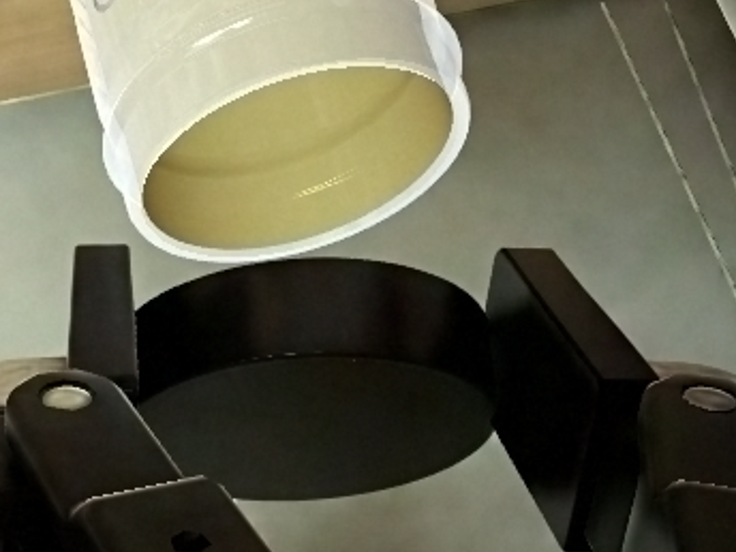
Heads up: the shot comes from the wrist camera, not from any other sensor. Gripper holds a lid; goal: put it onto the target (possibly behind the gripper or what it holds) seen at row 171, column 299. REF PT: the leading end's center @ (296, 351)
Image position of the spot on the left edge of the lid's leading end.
(117, 374)
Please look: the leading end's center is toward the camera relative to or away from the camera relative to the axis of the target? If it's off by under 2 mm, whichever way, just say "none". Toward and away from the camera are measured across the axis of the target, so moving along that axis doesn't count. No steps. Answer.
away
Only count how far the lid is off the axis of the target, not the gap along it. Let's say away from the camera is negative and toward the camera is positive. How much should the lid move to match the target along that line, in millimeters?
+16.6 mm
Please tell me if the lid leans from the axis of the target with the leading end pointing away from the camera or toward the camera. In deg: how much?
away, 4°
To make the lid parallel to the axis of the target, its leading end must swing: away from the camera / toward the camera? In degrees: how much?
toward, 4°
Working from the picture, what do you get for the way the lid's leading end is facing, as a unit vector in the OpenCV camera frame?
[0.00, -0.89, 0.45]
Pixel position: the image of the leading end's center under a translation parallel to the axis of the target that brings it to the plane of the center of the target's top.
(264, 245)
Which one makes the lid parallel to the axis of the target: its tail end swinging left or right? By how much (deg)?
right, 11°
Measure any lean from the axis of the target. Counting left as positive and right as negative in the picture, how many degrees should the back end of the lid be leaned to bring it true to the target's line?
-11°
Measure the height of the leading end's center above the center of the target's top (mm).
16.9 mm
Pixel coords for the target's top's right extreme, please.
(474, 114)
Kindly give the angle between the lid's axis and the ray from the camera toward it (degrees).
64°
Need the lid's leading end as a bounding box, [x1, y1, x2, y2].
[110, 255, 488, 424]
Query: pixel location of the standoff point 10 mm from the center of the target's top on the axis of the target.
(320, 237)
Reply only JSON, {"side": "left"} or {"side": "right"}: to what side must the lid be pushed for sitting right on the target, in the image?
{"side": "right"}
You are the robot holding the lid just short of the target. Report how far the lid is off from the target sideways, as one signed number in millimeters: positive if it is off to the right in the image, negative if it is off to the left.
-7.4 mm
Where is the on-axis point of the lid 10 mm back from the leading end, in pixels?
(301, 418)
